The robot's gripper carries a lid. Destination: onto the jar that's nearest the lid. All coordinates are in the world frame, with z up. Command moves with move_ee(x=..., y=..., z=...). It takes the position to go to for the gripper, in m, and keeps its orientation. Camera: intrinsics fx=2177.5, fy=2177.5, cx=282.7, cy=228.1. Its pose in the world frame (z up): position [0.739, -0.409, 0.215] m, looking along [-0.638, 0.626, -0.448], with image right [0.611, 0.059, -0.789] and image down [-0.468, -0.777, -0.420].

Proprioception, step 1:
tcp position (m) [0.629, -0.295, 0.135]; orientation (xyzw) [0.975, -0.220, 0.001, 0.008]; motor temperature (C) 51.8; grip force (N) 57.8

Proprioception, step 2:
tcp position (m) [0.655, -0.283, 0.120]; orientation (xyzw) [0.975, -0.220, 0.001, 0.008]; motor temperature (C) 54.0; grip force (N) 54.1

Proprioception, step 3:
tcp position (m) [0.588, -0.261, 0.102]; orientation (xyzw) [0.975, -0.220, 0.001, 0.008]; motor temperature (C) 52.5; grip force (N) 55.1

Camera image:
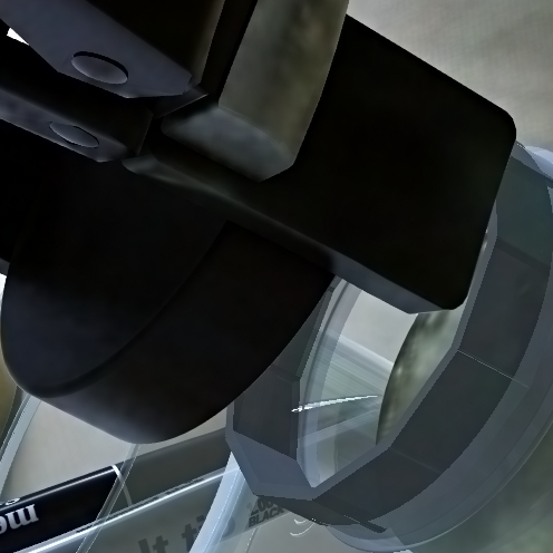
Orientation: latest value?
[0.975, -0.220, 0.001, 0.008]
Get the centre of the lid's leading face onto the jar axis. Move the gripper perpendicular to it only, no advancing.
move_ee(x=0.594, y=-0.268, z=0.102)
